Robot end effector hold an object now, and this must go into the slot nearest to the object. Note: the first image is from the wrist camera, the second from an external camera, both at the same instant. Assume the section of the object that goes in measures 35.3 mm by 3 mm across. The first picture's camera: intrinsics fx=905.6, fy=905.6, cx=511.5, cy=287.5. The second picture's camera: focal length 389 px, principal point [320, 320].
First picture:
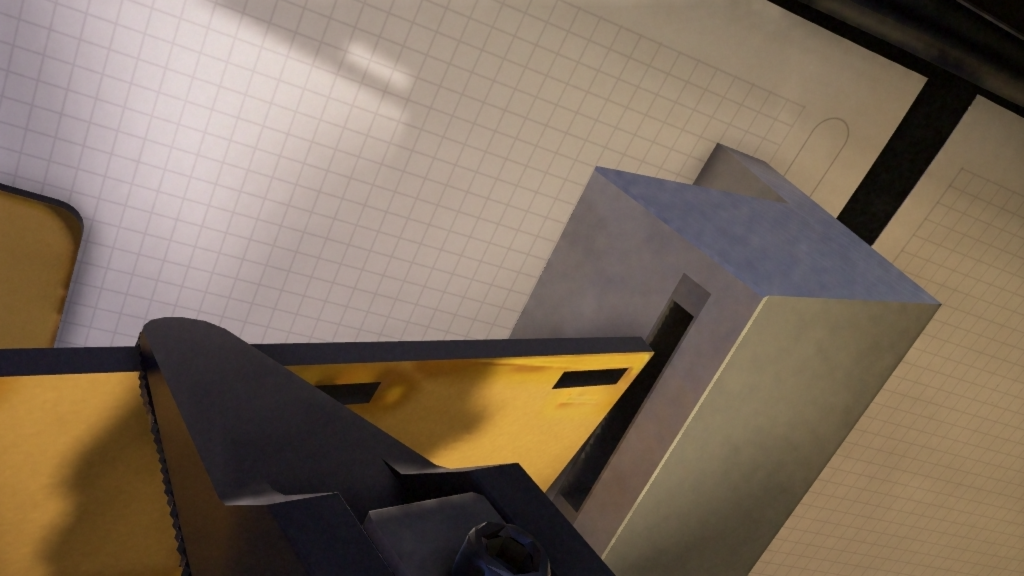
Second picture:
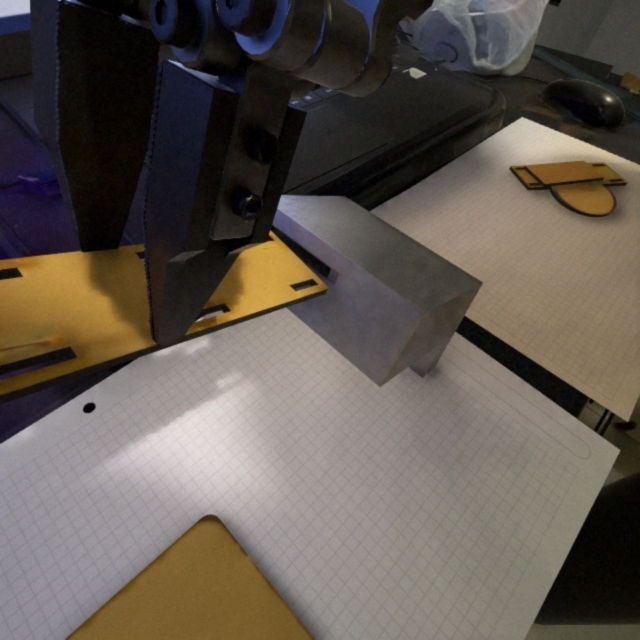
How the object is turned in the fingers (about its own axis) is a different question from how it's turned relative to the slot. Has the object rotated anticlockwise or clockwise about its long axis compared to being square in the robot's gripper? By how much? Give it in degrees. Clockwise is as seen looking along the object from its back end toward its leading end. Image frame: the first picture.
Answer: 9 degrees clockwise

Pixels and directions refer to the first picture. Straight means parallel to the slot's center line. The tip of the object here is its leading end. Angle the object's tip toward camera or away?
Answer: away

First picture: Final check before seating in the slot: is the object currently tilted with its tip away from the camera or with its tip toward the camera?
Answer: It is tilted with its tip 2° toward the camera.

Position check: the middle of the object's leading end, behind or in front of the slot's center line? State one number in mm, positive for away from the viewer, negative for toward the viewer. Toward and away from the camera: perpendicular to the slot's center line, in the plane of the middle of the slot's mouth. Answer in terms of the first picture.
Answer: 5.0

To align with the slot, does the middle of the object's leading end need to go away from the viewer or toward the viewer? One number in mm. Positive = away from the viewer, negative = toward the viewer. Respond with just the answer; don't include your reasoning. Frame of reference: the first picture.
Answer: -5.0

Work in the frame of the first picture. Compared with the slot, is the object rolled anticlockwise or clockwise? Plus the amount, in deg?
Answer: 9 degrees clockwise

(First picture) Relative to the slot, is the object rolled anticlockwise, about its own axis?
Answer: no

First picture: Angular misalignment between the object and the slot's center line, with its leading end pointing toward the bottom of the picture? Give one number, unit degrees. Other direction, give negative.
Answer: 0

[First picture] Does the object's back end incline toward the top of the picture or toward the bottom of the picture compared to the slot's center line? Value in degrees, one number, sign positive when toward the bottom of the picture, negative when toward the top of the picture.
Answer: 0

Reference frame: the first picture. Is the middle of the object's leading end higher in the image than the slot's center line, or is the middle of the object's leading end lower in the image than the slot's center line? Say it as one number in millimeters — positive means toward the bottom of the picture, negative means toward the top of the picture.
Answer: 1.9

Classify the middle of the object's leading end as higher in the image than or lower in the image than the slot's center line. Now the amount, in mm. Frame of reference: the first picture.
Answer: 1.9 mm lower

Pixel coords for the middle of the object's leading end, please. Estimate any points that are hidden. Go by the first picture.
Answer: [584, 427]

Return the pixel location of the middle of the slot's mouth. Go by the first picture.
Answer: [622, 410]

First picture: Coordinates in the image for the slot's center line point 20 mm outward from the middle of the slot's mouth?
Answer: [528, 420]

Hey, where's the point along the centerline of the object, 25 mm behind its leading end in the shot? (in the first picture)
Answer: [455, 443]

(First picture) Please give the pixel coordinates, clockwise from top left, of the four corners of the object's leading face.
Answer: [644, 336], [657, 351], [531, 509], [521, 494]

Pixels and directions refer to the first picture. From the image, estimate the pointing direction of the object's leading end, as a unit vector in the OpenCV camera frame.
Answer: [0.72, 0.02, 0.69]

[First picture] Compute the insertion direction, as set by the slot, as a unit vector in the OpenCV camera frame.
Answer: [0.70, 0.03, 0.71]

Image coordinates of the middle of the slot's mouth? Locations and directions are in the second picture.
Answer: [296, 248]

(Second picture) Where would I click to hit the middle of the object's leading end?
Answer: [297, 260]

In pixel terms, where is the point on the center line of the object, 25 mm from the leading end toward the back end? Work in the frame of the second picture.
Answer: [249, 271]

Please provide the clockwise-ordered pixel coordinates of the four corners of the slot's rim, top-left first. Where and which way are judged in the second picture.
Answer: [267, 221], [331, 268], [327, 278], [264, 231]

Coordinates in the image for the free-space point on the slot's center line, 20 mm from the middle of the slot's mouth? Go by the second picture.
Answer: [258, 253]

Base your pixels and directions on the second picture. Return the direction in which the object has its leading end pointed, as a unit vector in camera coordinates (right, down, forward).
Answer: [0.61, -0.26, 0.75]

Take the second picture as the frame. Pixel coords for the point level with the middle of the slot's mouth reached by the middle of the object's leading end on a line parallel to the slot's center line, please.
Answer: [302, 260]

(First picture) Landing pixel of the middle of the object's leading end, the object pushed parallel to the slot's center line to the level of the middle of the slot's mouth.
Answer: [598, 426]
